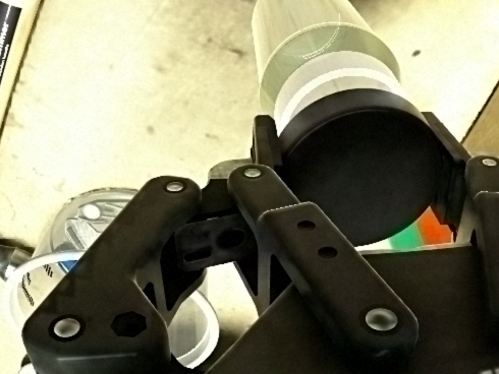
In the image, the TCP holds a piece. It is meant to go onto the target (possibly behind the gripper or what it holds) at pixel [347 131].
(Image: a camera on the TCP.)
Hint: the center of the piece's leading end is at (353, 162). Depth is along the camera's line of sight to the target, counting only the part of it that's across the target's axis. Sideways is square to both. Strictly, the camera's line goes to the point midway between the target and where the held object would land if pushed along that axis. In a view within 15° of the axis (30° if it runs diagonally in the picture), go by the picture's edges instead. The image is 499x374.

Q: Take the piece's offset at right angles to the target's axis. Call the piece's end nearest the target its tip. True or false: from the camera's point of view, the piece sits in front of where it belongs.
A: False
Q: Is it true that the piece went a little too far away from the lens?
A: Yes
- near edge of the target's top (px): (324, 72)
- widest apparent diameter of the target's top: 139 px
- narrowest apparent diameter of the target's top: 115 px
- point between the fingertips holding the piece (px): (341, 136)
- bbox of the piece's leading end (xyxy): [270, 87, 431, 225]
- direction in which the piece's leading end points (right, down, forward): [-0.05, -0.45, 0.89]
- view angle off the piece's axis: 37°
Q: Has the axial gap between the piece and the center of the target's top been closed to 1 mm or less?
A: yes
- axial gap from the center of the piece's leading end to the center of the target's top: 0.4 mm
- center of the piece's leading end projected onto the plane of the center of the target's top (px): (353, 161)
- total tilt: 1°
